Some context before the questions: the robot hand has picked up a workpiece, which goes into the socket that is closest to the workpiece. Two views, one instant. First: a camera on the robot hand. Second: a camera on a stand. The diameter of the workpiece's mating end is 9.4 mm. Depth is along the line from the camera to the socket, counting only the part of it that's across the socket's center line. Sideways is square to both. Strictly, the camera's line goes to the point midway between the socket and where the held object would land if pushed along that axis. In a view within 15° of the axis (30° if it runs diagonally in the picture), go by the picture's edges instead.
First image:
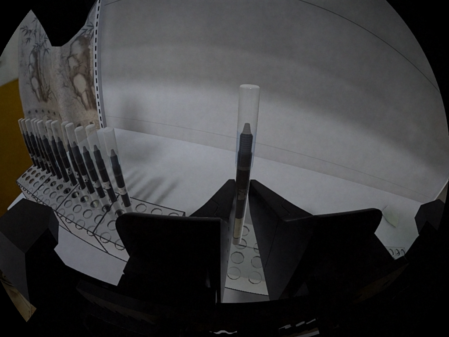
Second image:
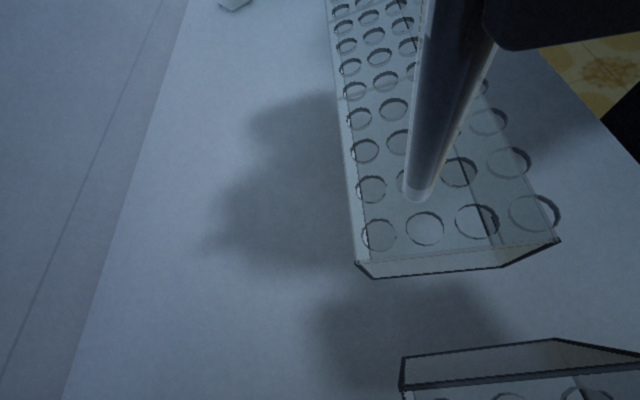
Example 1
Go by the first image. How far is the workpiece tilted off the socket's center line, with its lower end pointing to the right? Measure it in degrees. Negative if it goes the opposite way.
6

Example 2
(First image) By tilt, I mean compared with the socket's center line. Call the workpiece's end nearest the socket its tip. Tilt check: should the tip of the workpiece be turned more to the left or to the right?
left

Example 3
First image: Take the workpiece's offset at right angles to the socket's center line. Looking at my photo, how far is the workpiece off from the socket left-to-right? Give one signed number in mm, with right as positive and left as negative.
-5 mm

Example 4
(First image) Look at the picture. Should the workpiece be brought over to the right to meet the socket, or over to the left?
right

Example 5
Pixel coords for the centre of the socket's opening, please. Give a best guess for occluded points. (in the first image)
[240, 243]

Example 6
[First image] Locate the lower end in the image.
[235, 241]

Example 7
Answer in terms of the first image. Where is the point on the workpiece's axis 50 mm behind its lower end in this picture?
[239, 206]

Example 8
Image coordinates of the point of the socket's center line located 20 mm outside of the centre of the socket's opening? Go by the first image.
[245, 232]

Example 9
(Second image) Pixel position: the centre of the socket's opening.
[412, 180]

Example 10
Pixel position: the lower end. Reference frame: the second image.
[416, 190]

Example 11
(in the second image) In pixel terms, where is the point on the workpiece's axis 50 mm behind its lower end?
[443, 89]

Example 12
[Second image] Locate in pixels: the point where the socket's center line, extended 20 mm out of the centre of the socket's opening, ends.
[413, 149]

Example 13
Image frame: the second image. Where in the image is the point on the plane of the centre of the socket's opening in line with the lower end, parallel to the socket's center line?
[416, 192]

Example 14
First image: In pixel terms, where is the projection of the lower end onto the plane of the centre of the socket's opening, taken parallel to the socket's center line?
[235, 242]

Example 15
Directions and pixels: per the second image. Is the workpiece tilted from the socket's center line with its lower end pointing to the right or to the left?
left
